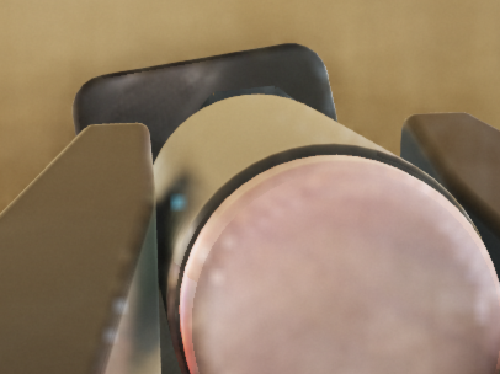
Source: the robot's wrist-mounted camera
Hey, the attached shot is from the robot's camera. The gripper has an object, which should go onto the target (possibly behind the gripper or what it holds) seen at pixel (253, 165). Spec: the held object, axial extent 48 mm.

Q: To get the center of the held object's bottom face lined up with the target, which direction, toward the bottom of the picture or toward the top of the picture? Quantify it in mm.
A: up, 3.5 mm
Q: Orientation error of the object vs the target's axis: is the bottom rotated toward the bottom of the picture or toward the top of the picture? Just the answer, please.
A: up
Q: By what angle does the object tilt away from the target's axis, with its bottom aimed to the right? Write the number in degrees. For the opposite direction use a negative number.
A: 0
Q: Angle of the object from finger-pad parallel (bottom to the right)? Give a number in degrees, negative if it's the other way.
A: 0
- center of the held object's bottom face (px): (258, 208)
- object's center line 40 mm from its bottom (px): (327, 300)
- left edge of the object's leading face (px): (145, 208)
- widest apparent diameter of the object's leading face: 230 px
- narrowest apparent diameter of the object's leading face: 225 px
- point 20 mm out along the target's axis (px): (277, 129)
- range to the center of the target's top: 12.9 cm
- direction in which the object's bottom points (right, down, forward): [0.02, 0.06, 1.00]
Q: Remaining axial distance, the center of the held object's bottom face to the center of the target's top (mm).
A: Unclear from nearly end-on: probably 0 to 9 mm. A look from the side would settle it.
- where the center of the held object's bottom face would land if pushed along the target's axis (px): (256, 211)
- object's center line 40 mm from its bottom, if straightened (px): (321, 135)
